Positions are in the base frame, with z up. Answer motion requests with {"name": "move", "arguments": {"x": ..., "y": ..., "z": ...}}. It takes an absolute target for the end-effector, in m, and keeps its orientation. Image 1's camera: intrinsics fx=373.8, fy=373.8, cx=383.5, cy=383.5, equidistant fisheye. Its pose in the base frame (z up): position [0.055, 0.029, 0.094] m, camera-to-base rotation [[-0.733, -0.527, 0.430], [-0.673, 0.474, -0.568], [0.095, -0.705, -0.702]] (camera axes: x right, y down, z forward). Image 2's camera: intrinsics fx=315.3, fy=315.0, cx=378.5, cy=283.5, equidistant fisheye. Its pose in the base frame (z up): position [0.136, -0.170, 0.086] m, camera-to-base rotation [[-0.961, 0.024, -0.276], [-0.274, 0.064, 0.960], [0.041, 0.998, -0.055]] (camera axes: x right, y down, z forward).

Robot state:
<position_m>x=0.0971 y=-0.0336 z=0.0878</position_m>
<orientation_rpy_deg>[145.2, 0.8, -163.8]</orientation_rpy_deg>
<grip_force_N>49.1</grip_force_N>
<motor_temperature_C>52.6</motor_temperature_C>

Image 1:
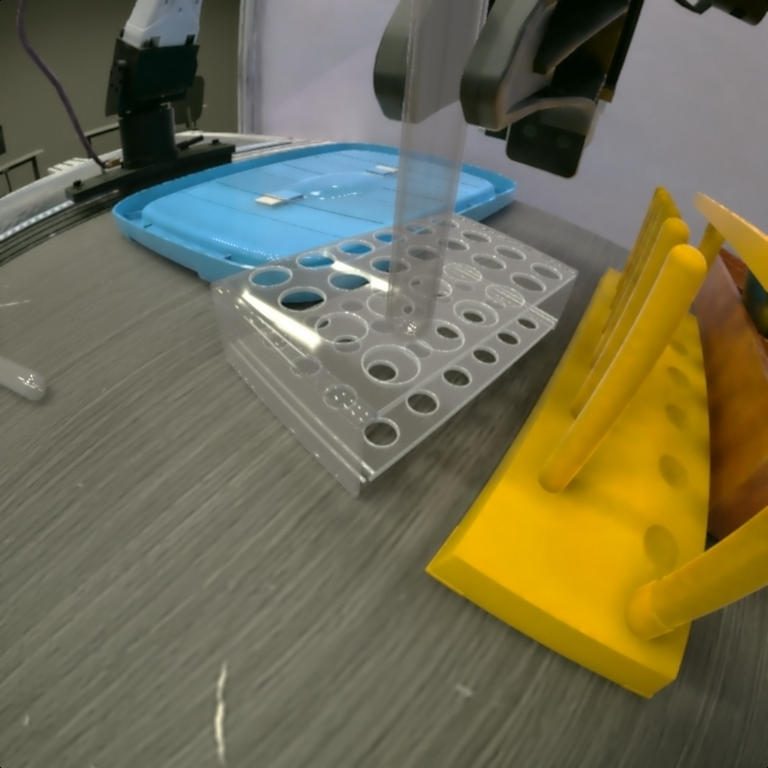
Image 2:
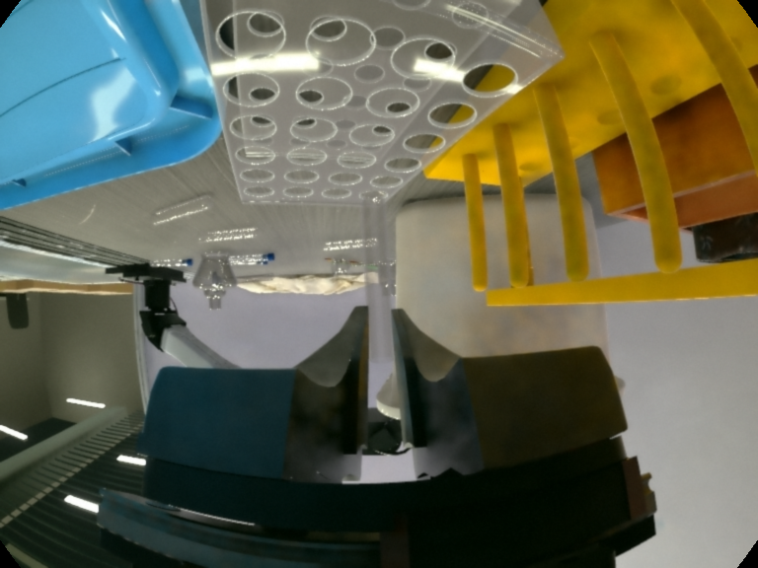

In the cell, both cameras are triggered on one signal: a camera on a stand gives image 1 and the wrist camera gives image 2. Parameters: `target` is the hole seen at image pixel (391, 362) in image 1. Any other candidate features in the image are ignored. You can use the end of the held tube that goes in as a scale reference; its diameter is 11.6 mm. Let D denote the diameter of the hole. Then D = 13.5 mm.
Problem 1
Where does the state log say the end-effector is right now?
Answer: x=0.0971 y=-0.0336 z=0.0878

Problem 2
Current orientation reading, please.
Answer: [145.2, 0.8, -163.8]
